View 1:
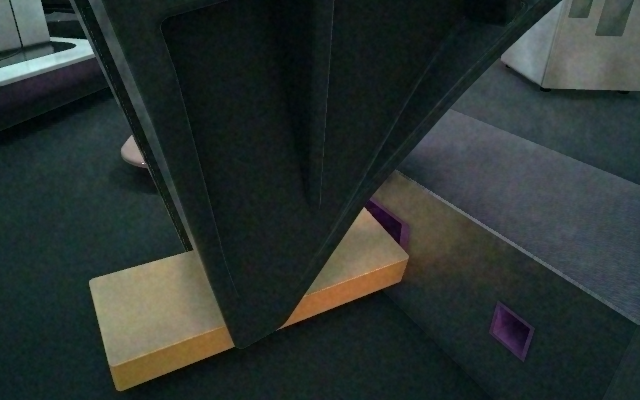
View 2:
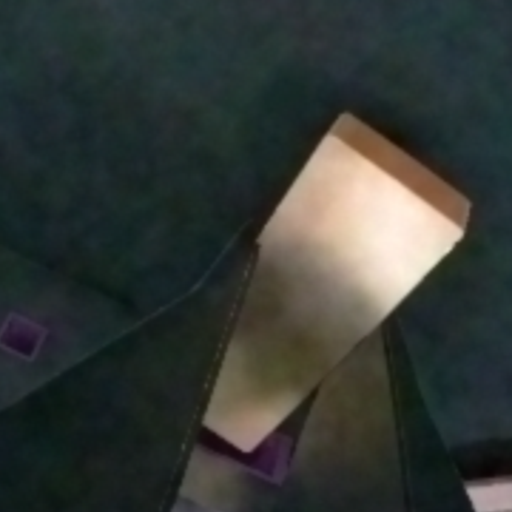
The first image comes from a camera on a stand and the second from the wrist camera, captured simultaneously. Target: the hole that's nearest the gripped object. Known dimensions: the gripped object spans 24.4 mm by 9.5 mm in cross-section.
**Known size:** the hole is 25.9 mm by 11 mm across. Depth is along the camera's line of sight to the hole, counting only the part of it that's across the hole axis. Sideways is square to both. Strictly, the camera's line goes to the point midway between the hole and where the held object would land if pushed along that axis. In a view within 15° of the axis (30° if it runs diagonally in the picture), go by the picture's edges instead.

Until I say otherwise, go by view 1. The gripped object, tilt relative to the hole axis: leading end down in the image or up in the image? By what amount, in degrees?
up, 1°
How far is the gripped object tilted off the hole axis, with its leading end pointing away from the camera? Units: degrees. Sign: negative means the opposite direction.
1
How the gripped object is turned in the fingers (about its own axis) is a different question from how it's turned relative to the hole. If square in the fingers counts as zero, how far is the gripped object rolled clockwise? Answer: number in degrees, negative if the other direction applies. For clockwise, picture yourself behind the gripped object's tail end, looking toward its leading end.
11
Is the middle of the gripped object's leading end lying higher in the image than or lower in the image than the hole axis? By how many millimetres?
lower, 6.5 mm
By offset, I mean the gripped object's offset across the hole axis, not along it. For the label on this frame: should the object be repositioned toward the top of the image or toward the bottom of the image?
Top
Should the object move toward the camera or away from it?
away
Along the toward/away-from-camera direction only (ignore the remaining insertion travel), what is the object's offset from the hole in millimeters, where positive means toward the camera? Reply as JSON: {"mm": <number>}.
{"mm": 2.2}
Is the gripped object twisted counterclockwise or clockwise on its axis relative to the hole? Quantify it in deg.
clockwise, 11°
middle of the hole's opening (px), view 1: (372, 219)
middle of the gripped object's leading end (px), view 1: (380, 240)
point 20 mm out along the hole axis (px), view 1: (313, 236)
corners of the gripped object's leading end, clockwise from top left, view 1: (360, 202), (410, 257), (402, 281), (355, 226)
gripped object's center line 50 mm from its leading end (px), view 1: (214, 296)
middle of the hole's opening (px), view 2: (228, 434)
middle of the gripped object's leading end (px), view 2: (210, 409)
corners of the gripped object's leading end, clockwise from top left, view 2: (175, 365), (262, 424), (247, 454), (156, 393)
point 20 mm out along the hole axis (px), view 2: (269, 392)
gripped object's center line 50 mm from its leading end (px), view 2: (322, 272)
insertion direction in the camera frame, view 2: [-0.38, 0.50, 0.78]
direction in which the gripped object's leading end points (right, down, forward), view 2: [-0.36, 0.51, 0.78]
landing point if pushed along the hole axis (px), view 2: (209, 410)
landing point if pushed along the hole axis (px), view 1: (383, 239)
